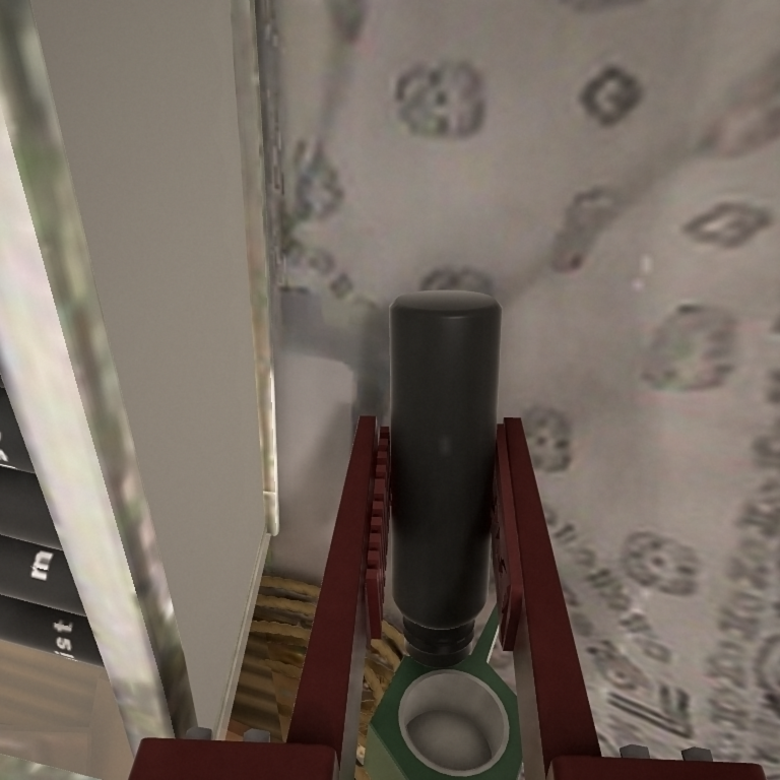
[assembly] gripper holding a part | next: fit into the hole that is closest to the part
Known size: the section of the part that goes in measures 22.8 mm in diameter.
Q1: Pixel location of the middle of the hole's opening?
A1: (453, 719)
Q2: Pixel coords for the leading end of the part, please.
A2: (438, 645)
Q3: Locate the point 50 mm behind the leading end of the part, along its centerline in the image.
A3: (440, 462)
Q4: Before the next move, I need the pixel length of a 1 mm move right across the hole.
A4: 4.3
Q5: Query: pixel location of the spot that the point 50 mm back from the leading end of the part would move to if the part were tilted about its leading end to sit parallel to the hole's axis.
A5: (468, 494)
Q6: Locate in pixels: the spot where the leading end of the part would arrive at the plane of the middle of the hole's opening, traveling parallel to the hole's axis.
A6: (433, 665)
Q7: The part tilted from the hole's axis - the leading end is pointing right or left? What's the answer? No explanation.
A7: Right
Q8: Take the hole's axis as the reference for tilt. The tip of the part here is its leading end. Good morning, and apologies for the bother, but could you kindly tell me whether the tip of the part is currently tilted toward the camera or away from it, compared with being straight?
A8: Toward
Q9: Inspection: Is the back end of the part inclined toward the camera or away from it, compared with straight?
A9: The back end is inclined 11.8° away from the camera.
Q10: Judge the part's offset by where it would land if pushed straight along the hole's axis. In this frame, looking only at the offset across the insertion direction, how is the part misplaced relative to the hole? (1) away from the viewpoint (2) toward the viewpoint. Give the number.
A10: 1
